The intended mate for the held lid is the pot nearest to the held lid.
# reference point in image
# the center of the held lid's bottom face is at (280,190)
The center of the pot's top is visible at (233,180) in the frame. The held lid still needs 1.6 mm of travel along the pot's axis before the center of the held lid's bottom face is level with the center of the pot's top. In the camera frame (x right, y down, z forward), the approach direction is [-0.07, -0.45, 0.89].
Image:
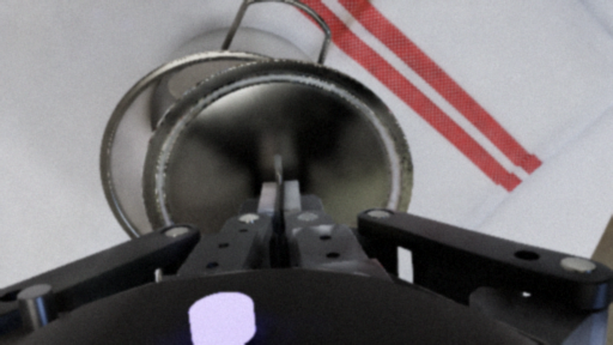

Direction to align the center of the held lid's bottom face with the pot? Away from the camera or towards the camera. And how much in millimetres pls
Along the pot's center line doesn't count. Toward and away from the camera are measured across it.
towards, 2.7 mm
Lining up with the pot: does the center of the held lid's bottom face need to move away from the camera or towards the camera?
towards
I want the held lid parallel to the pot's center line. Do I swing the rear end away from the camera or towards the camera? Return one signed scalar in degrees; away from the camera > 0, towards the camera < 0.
+0.9
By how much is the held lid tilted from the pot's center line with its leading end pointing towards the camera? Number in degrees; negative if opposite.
-0.9
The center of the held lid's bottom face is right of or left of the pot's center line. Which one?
right
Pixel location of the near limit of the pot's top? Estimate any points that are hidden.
(235,49)
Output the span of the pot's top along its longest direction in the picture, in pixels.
263 px
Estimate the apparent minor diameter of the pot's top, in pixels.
232 px
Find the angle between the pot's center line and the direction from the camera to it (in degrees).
27.8°
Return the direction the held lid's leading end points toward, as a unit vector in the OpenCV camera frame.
[-0.09, -0.43, 0.90]
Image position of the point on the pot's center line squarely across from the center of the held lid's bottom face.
(233,182)
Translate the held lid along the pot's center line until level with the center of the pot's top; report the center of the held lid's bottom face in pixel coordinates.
(280,188)
